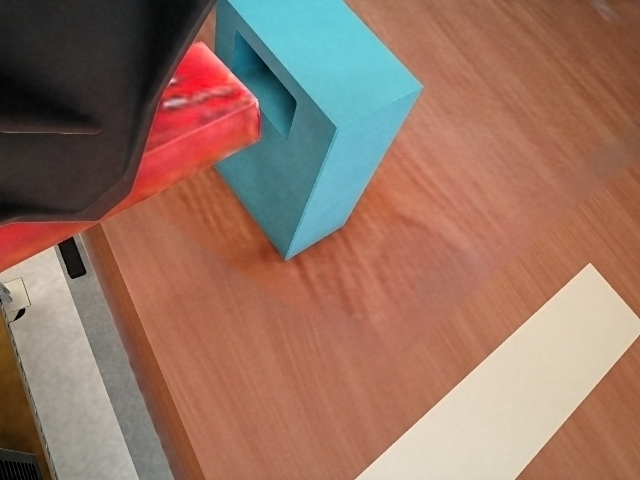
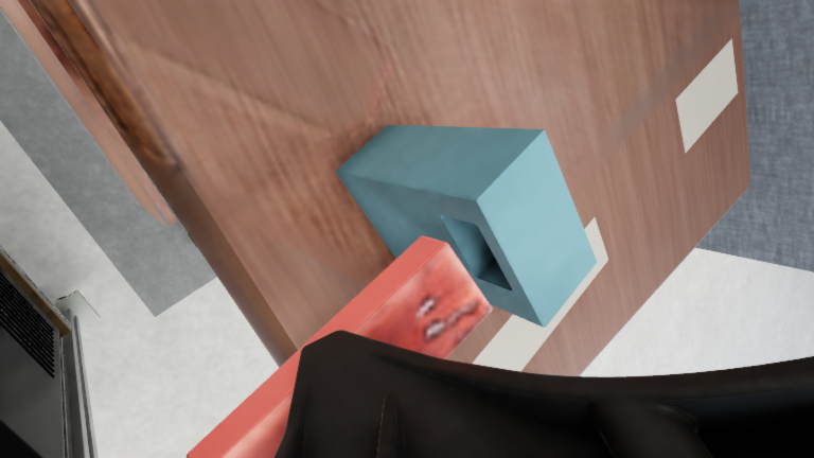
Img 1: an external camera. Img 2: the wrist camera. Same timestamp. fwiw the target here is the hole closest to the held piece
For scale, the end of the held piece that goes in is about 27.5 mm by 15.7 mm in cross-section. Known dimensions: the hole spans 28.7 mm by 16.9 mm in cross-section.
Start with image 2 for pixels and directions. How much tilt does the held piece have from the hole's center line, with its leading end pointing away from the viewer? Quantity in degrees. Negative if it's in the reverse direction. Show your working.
If it were straight, the held piece would be seen about 70° from end-on
It's seen about 73° from end-on
Its back end leans 73 - 70 = 3° away from the viewer, so its leading end points toward the viewer
So: -3
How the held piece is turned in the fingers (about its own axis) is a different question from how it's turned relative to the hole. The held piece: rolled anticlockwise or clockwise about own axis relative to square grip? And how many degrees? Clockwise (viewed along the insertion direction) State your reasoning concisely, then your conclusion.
Across its leading end, its midline runs from (434, 236) to (480, 302)
Square in the fingers, that would run from (439, 238) to (475, 300)
So it's rolled about 11° anticlockwise
So: anticlockwise, 11°
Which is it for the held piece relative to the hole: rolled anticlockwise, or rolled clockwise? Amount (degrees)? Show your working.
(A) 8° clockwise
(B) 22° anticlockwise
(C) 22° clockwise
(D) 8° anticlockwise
Across its leading end, its midline runs from (434, 236) to (480, 302)
Matched to the hole, that would run from (438, 238) to (476, 300)
So it's rolled about 8° anticlockwise
So: D
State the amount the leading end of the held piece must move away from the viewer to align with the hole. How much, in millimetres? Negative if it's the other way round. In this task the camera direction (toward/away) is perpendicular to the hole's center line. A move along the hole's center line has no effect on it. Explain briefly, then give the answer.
Image 2: leading end at (458, 270), hole at (476, 253)
Image 1: leading end at (232, 90), hole at (262, 86)
Let g be the gap along the axis, d the offset away from image 2's camera, and s the offset to the right in image 2
s ≈ -0.4 mm
In image 2 it looks 7.4 mm out along the axis: 0.92 g + 0.39 d = 7.4
In image 1 it looks -2.0 mm across the axis (down is positive): 0.97 d + 0.23 s = -2.0
Solving: g = 8.9 mm, d = -2.0 mm
So: 2.0
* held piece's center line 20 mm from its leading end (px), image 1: (166, 120)
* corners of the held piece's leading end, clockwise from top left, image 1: (202, 38), (261, 98), (262, 141), (209, 83)
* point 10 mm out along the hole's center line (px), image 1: (232, 99)
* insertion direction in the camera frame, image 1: [0.77, -0.47, 0.44]
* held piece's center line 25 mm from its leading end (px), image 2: (398, 330)
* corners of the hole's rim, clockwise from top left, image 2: (439, 214), (476, 224), (513, 292), (476, 277)
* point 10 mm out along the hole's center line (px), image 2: (455, 276)
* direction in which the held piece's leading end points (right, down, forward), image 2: [0.71, -0.65, 0.27]
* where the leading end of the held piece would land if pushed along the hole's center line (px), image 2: (477, 250)
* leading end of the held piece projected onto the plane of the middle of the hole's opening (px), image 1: (259, 79)
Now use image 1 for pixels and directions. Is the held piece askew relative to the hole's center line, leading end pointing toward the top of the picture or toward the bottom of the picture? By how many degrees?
up, 2°
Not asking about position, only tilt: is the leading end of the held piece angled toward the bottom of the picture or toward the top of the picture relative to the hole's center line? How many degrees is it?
up, 2°
